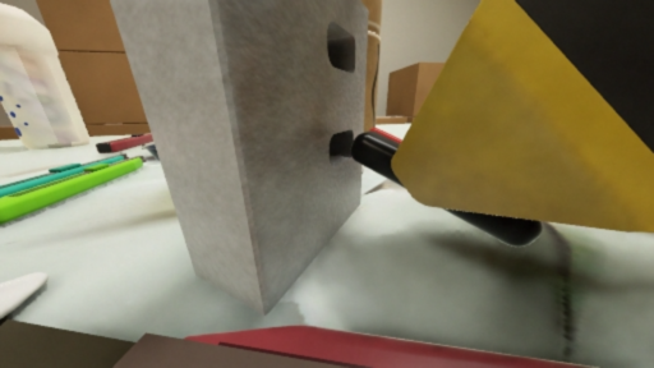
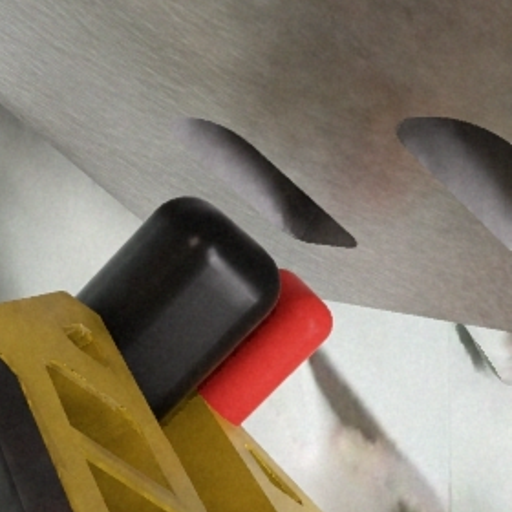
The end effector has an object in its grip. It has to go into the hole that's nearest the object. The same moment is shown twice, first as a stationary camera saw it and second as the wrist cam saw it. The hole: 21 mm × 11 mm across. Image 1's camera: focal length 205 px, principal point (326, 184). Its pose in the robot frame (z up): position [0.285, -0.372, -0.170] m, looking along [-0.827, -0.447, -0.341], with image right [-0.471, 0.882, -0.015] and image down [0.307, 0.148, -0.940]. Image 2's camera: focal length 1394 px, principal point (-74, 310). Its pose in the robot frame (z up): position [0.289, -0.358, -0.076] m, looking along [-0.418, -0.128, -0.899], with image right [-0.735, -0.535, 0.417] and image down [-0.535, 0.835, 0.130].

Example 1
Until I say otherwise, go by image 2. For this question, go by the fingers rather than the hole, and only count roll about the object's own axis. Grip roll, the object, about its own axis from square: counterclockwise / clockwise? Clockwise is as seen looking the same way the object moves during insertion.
counterclockwise

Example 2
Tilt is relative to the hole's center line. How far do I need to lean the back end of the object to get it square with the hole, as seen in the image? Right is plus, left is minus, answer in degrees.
13°

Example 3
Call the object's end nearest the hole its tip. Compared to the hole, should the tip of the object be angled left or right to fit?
Left.

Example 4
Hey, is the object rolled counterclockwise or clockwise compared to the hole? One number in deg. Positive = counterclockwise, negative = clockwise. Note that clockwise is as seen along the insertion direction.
-1

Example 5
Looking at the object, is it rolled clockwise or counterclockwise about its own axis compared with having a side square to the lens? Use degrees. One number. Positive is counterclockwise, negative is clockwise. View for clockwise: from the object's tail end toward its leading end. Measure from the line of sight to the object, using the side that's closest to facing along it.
-34

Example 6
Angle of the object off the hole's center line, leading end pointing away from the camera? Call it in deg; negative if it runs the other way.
-19

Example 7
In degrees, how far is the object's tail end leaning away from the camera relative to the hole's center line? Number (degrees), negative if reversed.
+19

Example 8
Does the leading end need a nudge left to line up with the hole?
yes
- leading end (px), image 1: (359, 140)
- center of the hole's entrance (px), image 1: (342, 147)
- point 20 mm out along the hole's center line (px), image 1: (400, 151)
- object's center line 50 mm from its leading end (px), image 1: (510, 217)
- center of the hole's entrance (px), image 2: (259, 183)
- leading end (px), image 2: (265, 250)
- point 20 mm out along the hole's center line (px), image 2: (150, 362)
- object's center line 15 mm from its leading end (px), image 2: (153, 364)
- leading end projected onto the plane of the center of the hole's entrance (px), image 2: (295, 201)
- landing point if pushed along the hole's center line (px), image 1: (345, 139)

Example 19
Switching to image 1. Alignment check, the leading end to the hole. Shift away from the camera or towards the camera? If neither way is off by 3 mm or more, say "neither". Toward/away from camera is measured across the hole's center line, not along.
neither

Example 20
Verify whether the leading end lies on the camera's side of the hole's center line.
no

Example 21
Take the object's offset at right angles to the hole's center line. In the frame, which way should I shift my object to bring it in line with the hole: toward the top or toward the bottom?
bottom

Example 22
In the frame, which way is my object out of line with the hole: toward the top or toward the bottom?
top
